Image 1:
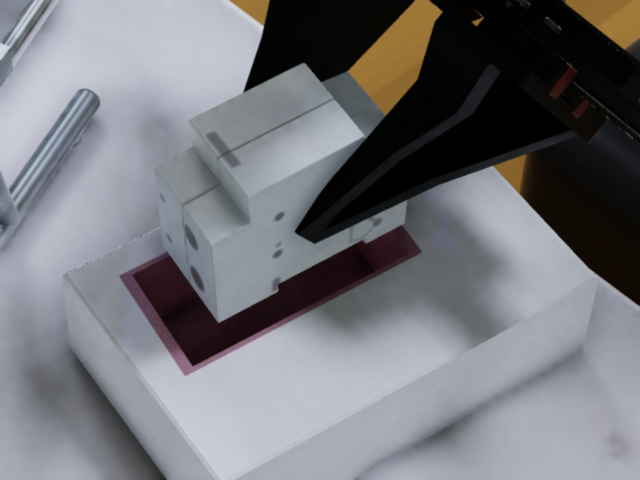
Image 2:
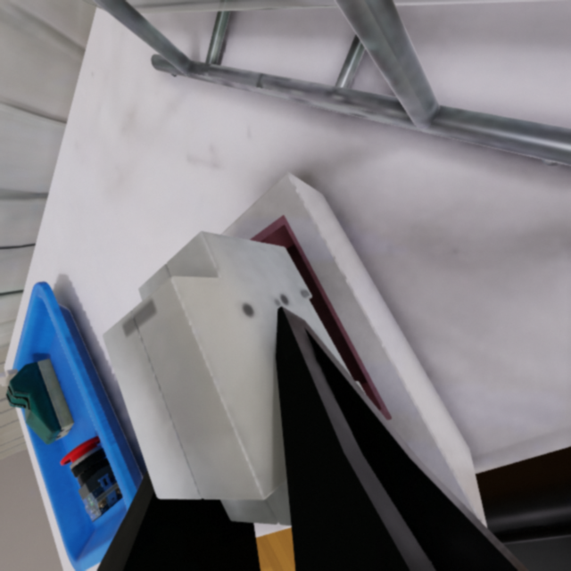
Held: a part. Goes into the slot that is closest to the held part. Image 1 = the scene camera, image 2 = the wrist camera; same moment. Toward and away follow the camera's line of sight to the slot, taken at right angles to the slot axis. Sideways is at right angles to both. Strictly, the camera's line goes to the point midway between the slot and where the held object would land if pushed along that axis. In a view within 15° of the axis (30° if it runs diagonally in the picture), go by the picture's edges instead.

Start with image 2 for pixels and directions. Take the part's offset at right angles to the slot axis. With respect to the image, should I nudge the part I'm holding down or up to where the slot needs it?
up
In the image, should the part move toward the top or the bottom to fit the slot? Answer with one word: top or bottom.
top
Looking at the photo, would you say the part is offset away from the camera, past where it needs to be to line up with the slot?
No
